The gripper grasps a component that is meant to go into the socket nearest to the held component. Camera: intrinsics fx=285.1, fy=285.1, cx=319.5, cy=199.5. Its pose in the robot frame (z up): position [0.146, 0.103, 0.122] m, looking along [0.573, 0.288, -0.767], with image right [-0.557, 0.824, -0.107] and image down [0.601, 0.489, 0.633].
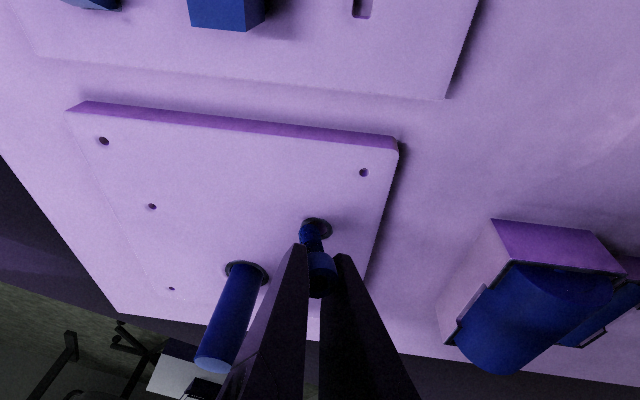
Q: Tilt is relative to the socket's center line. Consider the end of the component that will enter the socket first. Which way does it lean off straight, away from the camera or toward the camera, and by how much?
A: Away from the camera, 14°
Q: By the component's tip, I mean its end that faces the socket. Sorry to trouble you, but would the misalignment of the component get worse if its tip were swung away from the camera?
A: Yes
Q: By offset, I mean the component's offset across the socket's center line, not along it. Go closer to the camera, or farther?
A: Farther.
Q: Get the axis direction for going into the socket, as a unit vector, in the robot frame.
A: [0.00, 0.00, -1.00]
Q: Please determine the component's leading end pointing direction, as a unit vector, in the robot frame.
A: [0.31, -0.09, -0.95]
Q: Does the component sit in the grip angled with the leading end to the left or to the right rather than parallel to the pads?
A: Right
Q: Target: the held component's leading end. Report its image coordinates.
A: [308, 231]
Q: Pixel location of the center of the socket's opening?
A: [316, 229]
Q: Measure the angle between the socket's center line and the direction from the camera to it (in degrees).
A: 46
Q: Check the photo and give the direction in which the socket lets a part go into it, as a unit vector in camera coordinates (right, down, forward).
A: [0.11, -0.63, 0.77]
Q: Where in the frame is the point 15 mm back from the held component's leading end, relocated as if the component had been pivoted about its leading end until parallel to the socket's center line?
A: [302, 262]
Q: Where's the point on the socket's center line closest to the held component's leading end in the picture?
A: [315, 235]
